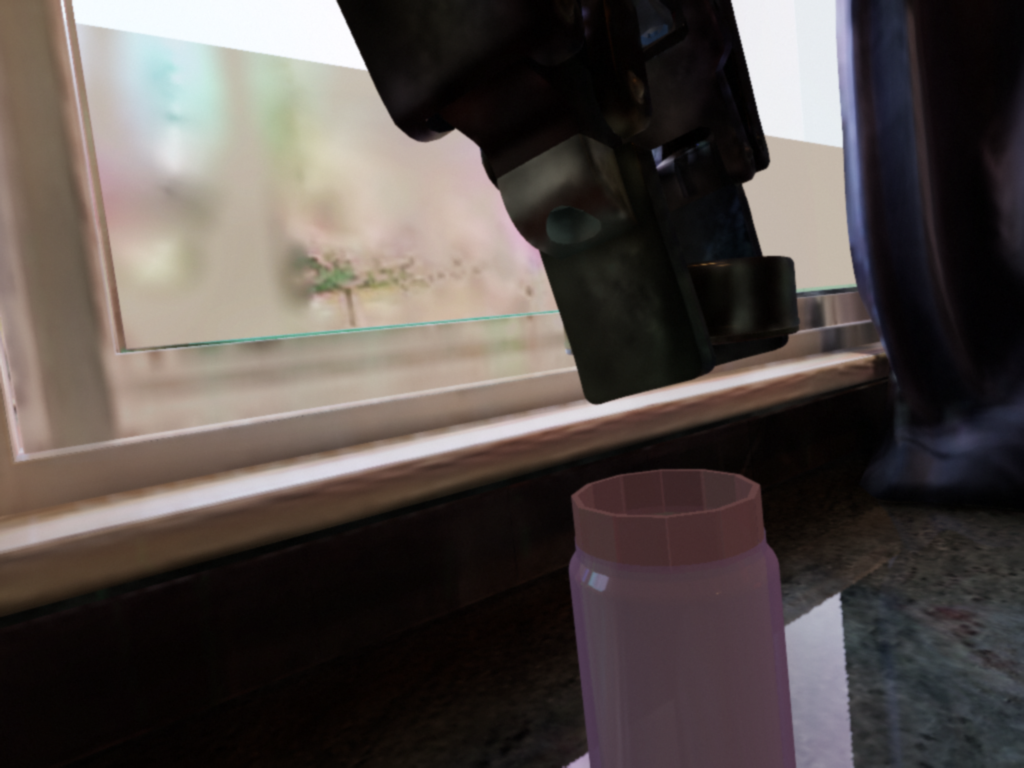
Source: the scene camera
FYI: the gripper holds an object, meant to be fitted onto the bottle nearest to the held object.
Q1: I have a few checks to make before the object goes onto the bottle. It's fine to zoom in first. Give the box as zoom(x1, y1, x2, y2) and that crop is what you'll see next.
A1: zoom(500, 210, 930, 640)
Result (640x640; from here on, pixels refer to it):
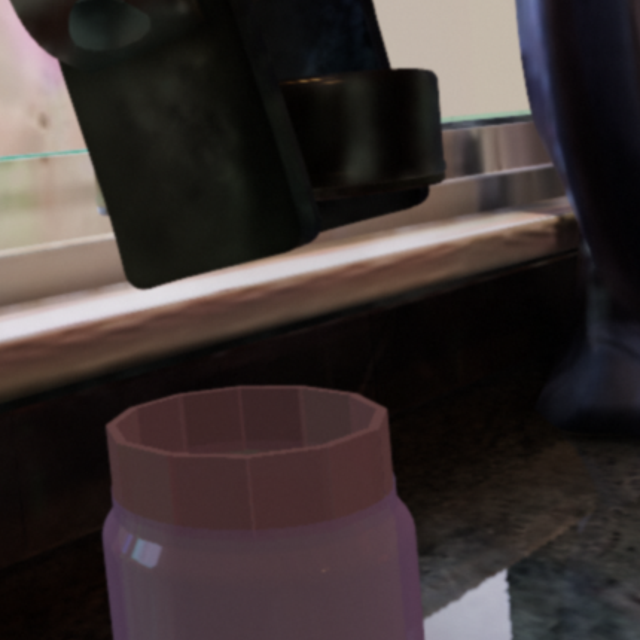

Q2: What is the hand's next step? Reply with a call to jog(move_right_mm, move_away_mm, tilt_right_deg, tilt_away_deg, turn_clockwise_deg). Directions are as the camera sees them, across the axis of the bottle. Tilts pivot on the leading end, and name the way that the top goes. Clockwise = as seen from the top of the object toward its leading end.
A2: jog(-5.8, 3.6, 0, 0, 0)

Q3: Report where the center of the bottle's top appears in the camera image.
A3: [241, 417]

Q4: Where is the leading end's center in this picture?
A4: [264, 198]

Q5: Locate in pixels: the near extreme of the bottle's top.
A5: [242, 457]

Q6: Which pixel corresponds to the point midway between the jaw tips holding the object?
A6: [306, 257]

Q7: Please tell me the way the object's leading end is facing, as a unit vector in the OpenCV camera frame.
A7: [0.11, 0.99, 0.08]

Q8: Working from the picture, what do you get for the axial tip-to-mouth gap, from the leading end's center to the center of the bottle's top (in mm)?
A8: 30.6

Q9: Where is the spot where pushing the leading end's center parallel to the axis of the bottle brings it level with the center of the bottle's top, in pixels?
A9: [285, 421]
